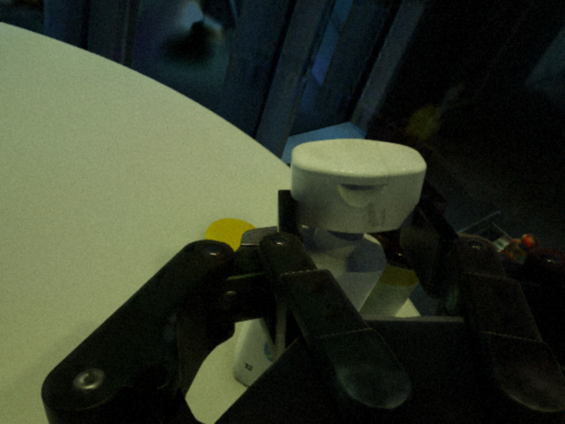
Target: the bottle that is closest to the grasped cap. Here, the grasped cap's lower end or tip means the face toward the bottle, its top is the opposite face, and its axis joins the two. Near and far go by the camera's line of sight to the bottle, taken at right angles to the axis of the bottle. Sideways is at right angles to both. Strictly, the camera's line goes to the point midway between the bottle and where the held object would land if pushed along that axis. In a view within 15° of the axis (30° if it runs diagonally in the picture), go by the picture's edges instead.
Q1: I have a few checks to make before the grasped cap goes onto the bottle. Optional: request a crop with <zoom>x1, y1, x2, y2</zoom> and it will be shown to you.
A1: <zoom>230, 80, 450, 300</zoom>
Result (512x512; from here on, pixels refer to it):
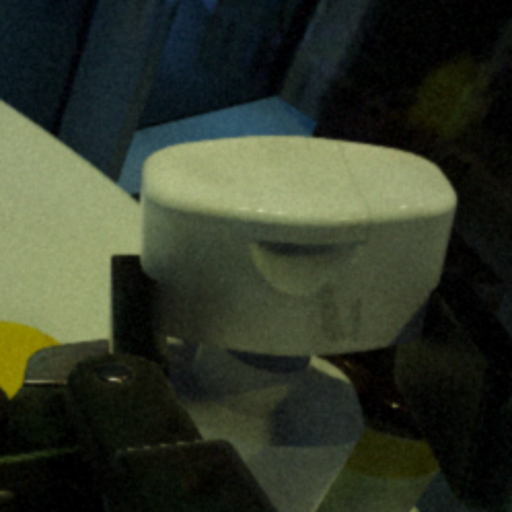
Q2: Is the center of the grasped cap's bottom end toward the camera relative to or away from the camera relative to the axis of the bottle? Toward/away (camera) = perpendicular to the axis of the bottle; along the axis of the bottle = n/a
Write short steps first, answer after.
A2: Lower end at (281, 304), bottle at (262, 335)
Gap along the axis ≈ 9.3 mm
Pushed straight on, it lands at (260, 346)
Its miss has a component of 10.5 px toward the camera
Scale that way ≈ 3.39 px/mm
Offset = 10.5 / 3.39 = 3.1 mm
=> toward
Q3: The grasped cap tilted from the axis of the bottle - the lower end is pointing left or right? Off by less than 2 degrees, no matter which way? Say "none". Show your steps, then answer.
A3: Lower end at (281, 304)
20 mm back along its center line: (295, 191)
If it were straight, that would be at (330, 203)
The difference has a component of 36.6 px left
At about 6.68 px/mm, that's 36.6 / 6.68 = 5.5 mm
Its top leans asin(5.5 / 20) = 16° that way, so its lower end points right
=> right
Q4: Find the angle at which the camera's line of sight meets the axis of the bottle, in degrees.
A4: 56 degrees
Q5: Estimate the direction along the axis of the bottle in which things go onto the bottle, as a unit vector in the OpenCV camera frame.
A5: [-0.28, 0.76, 0.59]
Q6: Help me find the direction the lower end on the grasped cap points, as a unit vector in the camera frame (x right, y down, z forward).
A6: [-0.03, 0.85, 0.52]
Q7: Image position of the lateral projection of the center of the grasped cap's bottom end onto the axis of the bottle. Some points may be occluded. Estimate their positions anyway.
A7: (282, 293)
